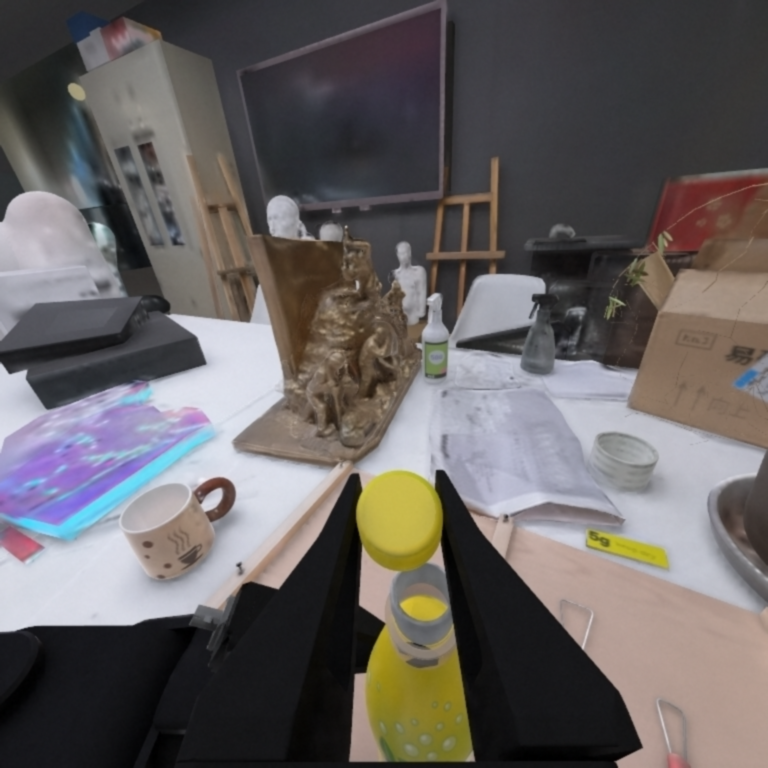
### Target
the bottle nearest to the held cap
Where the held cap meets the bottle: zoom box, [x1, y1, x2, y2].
[300, 450, 510, 660]
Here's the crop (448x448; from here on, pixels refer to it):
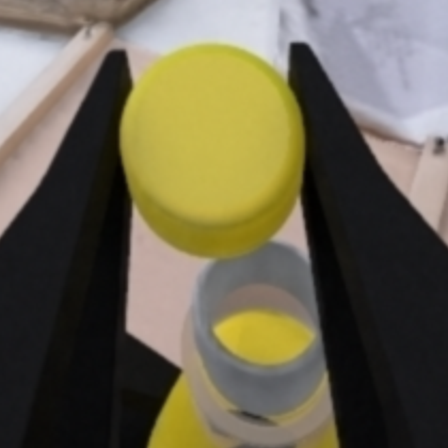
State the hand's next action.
Swing the held cap's top 21.3° away from the viewer, pivoting on its leading end. Move the held cap 0.76 cm to the right and 0.85 cm toward the viewer. Then push it straight on.
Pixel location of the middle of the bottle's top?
(262, 298)
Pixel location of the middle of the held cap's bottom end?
(214, 160)
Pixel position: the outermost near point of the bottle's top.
(267, 376)
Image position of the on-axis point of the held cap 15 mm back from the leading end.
(211, 131)
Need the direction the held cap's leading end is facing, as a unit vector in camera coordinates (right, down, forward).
[0.07, 0.65, 0.76]
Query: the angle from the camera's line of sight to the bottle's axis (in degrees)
29.1°
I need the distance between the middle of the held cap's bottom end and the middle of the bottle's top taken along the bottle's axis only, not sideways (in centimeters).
2.74 cm
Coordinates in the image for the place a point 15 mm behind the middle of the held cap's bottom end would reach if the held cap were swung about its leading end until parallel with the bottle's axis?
(210, 101)
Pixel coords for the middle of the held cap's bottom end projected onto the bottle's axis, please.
(260, 203)
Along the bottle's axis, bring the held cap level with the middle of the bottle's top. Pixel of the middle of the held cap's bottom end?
(220, 254)
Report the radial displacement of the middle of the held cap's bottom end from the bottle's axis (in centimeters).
1.14 cm
